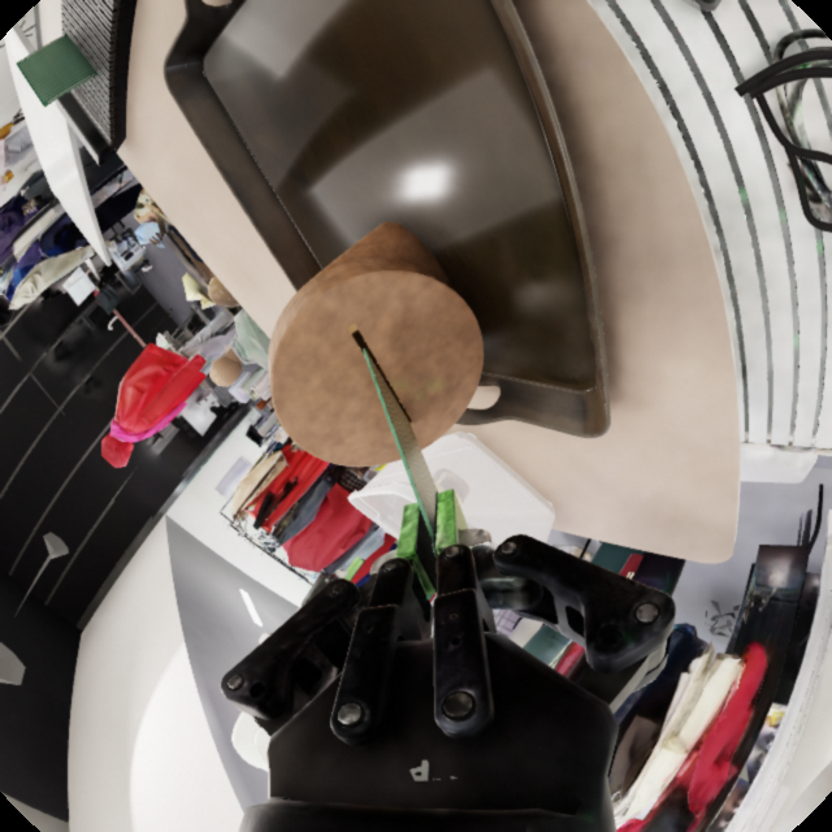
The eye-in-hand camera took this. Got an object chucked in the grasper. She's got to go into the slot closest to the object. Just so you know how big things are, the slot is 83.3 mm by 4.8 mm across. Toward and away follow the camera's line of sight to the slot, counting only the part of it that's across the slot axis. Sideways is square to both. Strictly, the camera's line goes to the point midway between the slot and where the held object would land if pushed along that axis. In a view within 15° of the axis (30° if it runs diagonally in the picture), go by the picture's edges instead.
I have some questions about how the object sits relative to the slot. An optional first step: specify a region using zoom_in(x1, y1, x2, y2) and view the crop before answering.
zoom_in(240, 220, 530, 510)
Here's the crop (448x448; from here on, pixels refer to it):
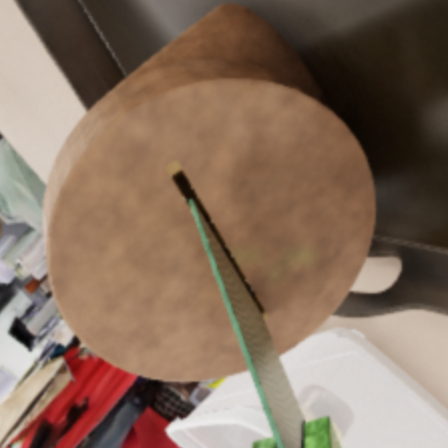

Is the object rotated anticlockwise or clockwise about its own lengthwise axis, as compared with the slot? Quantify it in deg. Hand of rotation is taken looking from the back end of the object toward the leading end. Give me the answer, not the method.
Clockwise, 1 deg

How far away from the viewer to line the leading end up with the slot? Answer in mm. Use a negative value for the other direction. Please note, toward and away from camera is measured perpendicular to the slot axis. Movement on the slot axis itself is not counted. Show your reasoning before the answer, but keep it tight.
Leading end at (229, 264), slot at (222, 250)
Gap along the axis ≈ 7.0 mm
Pushed straight in, it lands at (224, 256)
Its miss has a component of 5.8 px away from the viewer
Scale that way ≈ 1.96 px/mm
Offset = 5.8 / 1.96 = 3.0 mm
=> -3.0

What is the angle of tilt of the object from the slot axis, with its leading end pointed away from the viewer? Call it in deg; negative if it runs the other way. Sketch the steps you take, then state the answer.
If it were straight, the object would be seen about 36° from end-on
It's seen about 47° from end-on
Its back end leans 47 - 36 = 11° away from the viewer, so its leading end points toward the viewer
=> -11

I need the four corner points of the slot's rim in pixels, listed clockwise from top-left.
(171, 176), (182, 169), (265, 311), (256, 317)

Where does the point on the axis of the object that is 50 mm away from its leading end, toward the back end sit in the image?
(266, 359)

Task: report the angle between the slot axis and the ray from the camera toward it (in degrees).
35 deg

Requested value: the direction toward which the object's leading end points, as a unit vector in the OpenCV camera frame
[-0.31, -0.72, 0.62]
